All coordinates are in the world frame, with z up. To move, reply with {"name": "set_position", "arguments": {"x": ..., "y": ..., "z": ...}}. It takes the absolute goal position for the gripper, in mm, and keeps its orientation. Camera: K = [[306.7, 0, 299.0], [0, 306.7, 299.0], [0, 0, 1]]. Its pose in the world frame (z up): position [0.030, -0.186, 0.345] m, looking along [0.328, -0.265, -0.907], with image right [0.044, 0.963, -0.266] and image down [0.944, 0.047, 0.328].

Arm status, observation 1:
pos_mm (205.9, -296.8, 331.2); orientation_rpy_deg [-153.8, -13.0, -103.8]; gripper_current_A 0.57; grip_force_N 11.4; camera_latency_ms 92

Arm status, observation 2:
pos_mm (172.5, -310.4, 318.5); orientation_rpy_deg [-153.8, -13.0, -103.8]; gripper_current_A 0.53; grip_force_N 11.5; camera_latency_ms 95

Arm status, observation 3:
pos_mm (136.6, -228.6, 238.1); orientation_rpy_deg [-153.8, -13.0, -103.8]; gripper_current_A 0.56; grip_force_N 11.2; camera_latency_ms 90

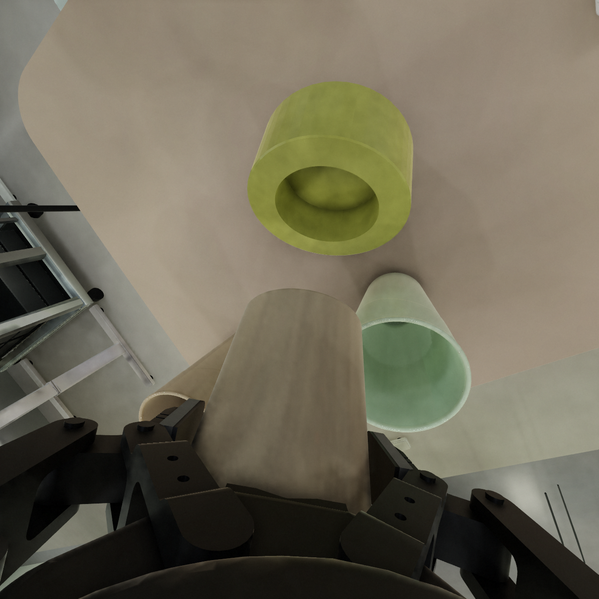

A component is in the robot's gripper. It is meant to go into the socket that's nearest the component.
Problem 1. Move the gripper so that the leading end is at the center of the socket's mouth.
{"name": "set_position", "arguments": {"x": 80.3, "y": -229.2, "z": 160.9}}
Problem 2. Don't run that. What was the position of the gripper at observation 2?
(172.5, -310.4, 318.5)
